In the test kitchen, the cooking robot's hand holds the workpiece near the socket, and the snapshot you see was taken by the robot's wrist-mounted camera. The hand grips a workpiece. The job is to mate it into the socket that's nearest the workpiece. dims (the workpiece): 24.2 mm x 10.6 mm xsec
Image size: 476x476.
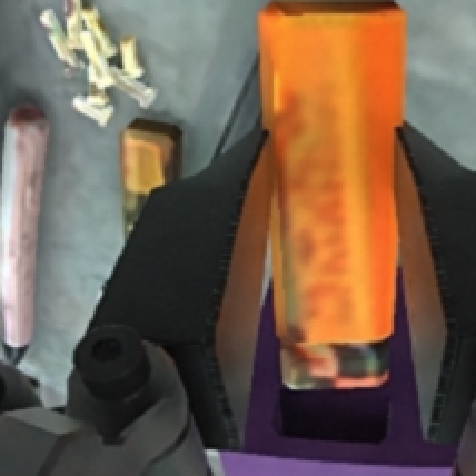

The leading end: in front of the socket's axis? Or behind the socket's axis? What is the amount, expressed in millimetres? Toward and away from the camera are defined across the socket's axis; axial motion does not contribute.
0 mm
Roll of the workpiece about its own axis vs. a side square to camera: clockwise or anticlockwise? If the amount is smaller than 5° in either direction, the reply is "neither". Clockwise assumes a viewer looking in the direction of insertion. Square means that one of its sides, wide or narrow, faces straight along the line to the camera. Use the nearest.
neither
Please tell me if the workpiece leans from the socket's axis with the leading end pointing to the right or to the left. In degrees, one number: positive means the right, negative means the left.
0.3
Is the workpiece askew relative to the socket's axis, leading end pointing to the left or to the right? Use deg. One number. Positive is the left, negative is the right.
-0.3
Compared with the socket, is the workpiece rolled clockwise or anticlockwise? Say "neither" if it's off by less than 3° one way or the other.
Anticlockwise
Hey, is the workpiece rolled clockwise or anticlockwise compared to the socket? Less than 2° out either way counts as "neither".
Anticlockwise
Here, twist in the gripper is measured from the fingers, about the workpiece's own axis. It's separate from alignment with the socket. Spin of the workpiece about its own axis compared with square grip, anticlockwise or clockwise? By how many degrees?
2.4° anticlockwise
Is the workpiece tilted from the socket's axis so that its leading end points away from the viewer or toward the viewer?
Toward
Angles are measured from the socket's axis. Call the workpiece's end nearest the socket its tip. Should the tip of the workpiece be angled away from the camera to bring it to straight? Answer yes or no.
yes
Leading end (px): (334, 378)
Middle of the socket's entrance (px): (331, 416)
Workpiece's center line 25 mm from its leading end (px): (334, 288)
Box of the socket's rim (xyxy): [271, 388, 390, 443]
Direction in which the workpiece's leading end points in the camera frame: [0.01, 0.94, 0.35]
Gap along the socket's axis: 14 mm
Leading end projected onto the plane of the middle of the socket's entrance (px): (334, 415)
